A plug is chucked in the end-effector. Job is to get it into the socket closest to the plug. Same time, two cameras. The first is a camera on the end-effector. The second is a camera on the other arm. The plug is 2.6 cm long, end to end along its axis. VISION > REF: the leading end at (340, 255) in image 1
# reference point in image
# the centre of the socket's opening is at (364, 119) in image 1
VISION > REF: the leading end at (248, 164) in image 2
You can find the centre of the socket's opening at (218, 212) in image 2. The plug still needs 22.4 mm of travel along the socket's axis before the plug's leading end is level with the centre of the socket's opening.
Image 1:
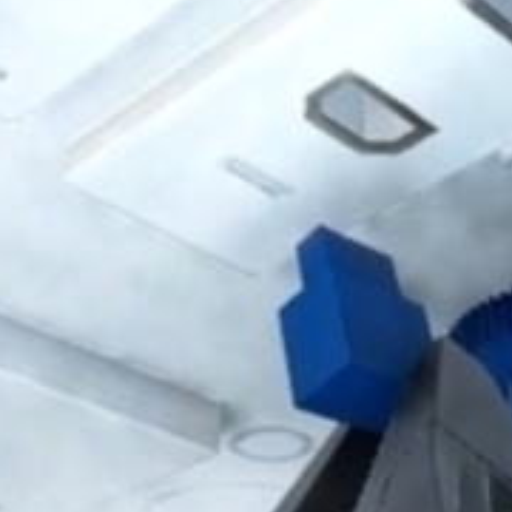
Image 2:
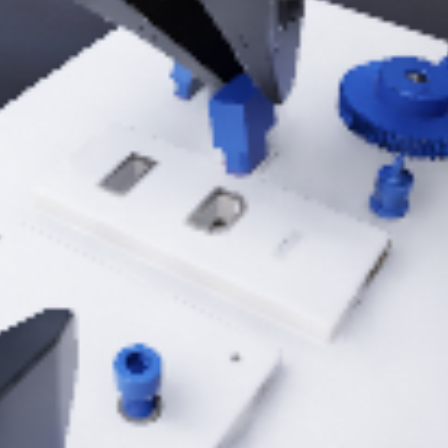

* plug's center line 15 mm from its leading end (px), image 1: (358, 334)
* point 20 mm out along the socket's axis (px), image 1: (365, 217)
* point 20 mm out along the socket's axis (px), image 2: (222, 165)
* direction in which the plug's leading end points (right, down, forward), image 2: [0.14, 0.81, 0.58]
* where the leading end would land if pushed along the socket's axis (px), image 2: (243, 216)
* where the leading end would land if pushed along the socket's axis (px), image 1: (341, 144)
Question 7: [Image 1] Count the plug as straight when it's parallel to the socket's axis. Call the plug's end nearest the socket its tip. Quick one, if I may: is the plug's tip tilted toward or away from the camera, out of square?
Away
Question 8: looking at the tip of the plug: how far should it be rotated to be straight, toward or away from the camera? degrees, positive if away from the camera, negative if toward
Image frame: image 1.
-7°
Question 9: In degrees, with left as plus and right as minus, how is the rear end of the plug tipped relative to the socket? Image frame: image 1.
-11°
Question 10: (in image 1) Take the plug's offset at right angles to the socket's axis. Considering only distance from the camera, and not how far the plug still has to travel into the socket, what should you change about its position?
Move it closer to the camera
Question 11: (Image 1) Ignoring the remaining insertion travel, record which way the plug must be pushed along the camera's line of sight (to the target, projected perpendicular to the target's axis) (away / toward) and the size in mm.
Toward, 7.5 mm
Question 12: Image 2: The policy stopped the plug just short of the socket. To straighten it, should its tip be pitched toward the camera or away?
Its tip should be pitched away from the camera.
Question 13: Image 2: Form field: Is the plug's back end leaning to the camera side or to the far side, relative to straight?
The back end leans 8° to the far side.
